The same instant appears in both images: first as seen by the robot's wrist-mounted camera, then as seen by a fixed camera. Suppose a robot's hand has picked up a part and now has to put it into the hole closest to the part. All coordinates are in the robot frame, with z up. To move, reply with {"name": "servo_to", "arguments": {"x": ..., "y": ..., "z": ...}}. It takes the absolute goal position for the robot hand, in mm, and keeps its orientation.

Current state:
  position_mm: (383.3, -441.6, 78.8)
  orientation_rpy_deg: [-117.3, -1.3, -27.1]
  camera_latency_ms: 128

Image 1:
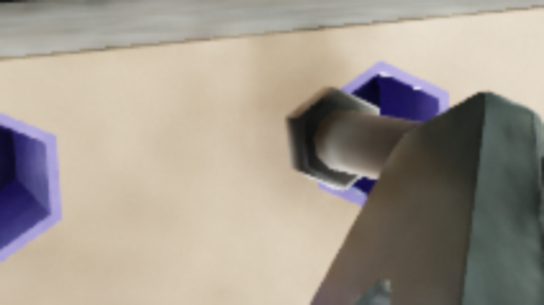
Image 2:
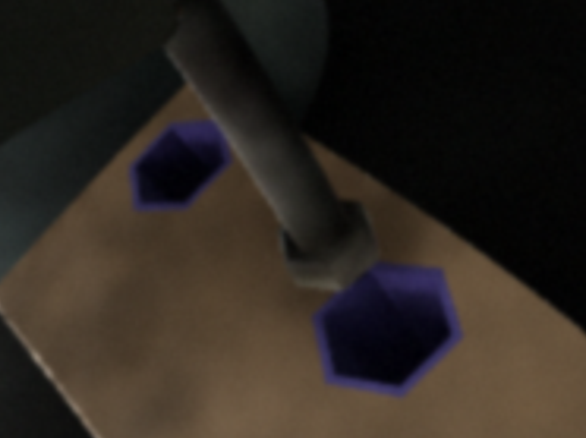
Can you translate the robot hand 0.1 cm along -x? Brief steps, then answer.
Now at (383.3, -441.6, 78.8)
Move by (-1.0, 0.0, 0.0)
x: 383.3 - 1.0 = 382.3
y: -441.6 + 0.0 = -441.6
z: 78.8 + 0.0 = 78.8
=> {"name": "servo_to", "arguments": {"x": 382.3, "y": -441.6, "z": 78.8}}

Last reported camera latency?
128 ms

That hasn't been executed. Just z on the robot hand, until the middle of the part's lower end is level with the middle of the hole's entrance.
{"name": "servo_to", "arguments": {"x": 383.3, "y": -441.6, "z": 75.6}}
